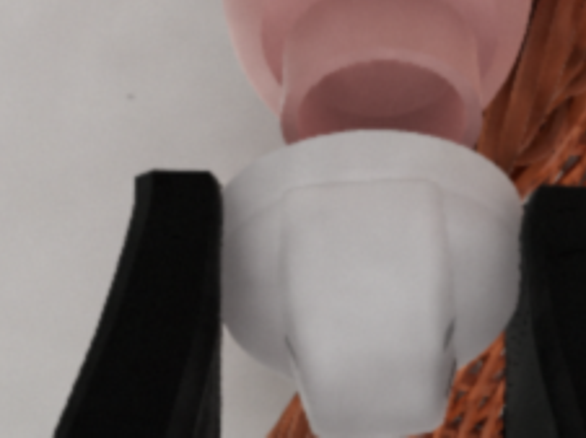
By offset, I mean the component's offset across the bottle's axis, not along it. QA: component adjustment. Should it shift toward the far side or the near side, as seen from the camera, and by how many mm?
Near side, 3.4 mm
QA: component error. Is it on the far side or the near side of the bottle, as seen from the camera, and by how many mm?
Far side, 3.4 mm
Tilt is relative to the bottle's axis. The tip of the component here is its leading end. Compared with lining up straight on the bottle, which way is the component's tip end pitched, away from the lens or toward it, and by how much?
Toward the lens, 6°
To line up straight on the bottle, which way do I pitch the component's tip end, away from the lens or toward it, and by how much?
Away from the lens, 6°
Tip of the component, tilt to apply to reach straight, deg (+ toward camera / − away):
-6°
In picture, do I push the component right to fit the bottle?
Yes
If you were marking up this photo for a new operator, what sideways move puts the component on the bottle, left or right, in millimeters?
Right, 1.5 mm
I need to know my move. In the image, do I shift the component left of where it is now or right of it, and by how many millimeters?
Right of it, 1.5 mm
